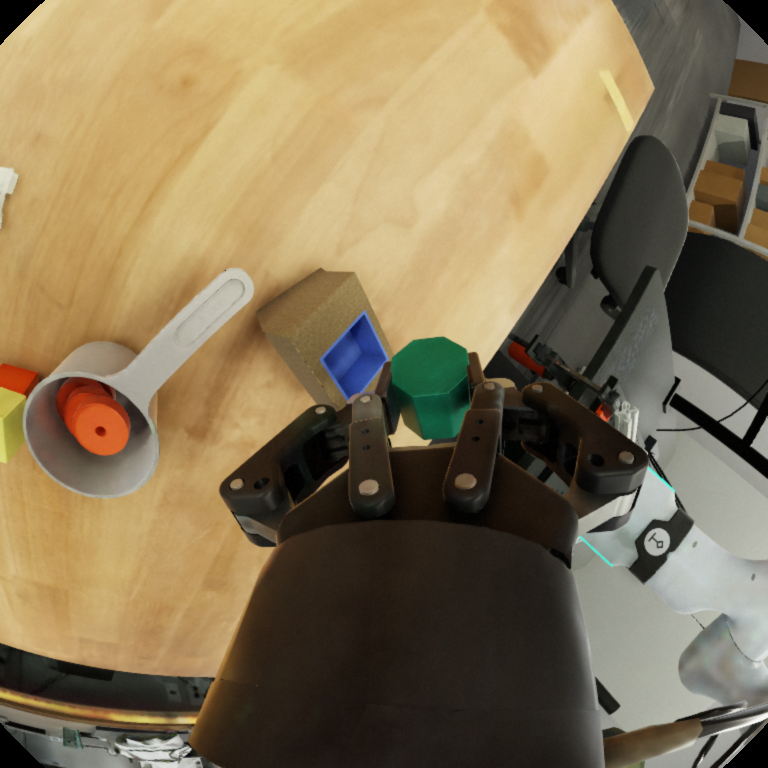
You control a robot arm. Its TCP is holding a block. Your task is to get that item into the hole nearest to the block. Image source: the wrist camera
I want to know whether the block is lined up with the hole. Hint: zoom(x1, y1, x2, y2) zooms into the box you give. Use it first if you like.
zoom(310, 240, 560, 490)
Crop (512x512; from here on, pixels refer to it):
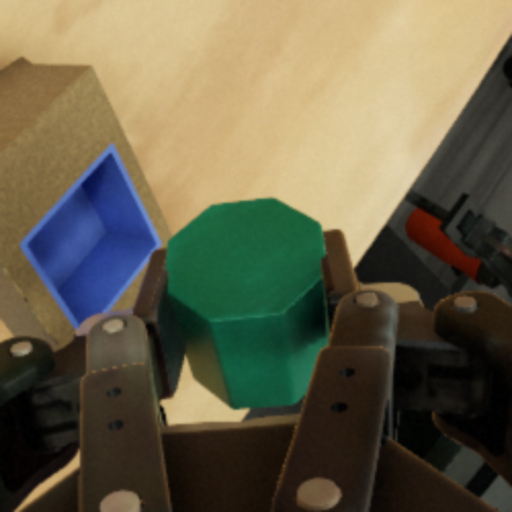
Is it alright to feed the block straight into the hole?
No. Tilt the block's rear end 15° up in the image and 2° farther from the camera, pivoting on its leading end. Turn it 3° counterclockwise, as seen from its rear end. Shift the block 1.2 mm closer to the camera. Then push it straight in.
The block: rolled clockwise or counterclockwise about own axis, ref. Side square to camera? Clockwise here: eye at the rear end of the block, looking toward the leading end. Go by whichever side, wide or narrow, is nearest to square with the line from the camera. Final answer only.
clockwise
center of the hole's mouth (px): (97, 244)
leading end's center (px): (202, 271)
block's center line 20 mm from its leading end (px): (257, 307)
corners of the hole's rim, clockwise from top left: (111, 151), (156, 244), (85, 334), (26, 244)
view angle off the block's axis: 55°
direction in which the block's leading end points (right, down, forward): [-0.64, -0.47, 0.61]
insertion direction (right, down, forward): [-0.76, -0.23, 0.61]
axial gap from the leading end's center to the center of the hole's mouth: 37.8 mm
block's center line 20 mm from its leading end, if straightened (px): (266, 288)
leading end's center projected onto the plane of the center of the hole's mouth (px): (100, 244)
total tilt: 15°
